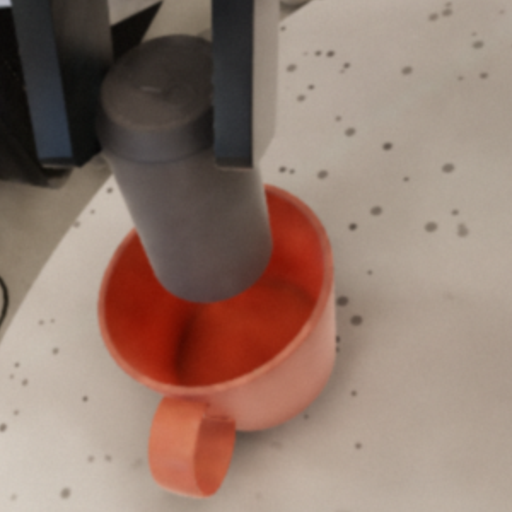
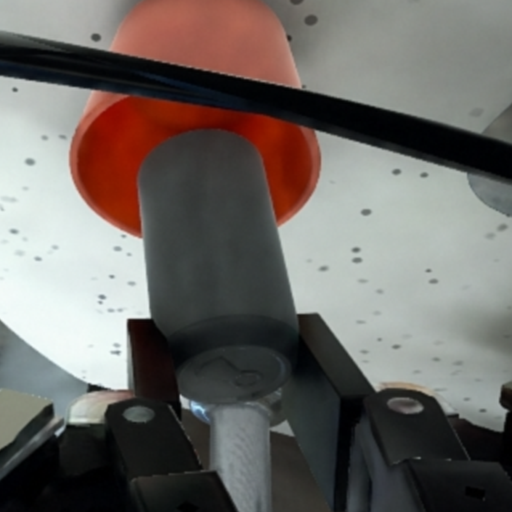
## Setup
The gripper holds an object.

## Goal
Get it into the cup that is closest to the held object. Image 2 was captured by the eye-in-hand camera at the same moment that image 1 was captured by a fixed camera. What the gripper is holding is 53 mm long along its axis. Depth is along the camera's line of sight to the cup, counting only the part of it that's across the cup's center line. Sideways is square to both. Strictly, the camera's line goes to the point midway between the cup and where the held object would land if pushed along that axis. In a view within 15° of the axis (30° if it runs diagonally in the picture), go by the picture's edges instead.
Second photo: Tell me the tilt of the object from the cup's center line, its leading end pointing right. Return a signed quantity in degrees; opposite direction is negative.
-8.8

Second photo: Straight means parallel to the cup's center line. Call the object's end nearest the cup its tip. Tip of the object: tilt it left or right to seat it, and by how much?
Right by 8.8°

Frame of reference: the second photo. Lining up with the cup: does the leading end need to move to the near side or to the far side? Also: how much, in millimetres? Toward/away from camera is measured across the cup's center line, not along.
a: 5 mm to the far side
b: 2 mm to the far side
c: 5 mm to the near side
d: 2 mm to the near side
a

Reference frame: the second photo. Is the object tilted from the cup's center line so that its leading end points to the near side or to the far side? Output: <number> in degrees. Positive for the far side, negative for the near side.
1.3

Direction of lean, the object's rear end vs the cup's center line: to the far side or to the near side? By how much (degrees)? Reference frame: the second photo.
1.3° to the near side

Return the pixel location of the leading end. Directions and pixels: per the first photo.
[212, 255]

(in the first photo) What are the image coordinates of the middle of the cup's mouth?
[207, 281]

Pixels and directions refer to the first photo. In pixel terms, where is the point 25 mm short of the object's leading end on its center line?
[192, 186]

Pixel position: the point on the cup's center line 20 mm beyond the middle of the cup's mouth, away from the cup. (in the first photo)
[177, 233]

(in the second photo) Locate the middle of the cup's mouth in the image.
[191, 172]

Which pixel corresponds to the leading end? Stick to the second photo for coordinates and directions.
[198, 169]

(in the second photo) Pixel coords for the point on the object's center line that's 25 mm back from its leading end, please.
[212, 257]

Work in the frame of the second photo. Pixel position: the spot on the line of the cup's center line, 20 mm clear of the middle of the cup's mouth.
[187, 241]

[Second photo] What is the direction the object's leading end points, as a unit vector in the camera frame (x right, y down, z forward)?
[-0.02, -0.80, 0.59]

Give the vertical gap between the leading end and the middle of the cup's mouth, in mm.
3

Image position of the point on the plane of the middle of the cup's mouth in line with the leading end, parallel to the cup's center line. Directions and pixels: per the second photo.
[199, 158]

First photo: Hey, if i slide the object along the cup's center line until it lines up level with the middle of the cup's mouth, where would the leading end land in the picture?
[216, 262]

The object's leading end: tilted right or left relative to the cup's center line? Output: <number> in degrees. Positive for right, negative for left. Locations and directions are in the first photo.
-7.9

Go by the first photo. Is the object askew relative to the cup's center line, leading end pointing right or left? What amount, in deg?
7.9° left
